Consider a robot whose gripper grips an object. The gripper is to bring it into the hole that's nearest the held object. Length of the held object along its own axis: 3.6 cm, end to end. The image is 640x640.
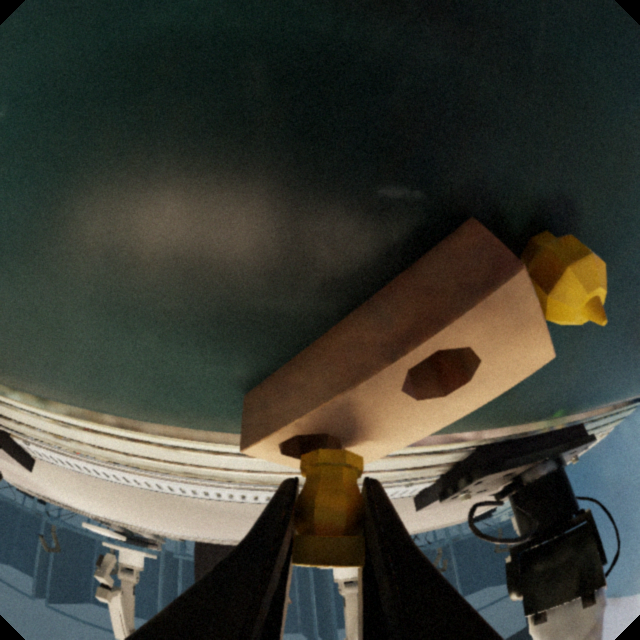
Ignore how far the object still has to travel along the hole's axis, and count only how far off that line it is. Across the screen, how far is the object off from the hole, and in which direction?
7 mm to the right

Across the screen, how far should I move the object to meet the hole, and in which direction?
7 mm to the left

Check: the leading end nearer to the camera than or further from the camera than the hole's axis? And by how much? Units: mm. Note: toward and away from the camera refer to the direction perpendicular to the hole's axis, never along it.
nearer, 3 mm

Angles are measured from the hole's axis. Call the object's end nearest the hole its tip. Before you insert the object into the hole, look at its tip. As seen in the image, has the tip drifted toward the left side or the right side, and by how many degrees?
The right side, 7.3 degrees

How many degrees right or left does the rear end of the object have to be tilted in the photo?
7.3° right.
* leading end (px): (331, 460)
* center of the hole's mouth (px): (311, 447)
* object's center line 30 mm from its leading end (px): (328, 548)
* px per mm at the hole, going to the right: 2.8
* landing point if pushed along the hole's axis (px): (330, 442)
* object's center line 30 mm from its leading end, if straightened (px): (341, 548)
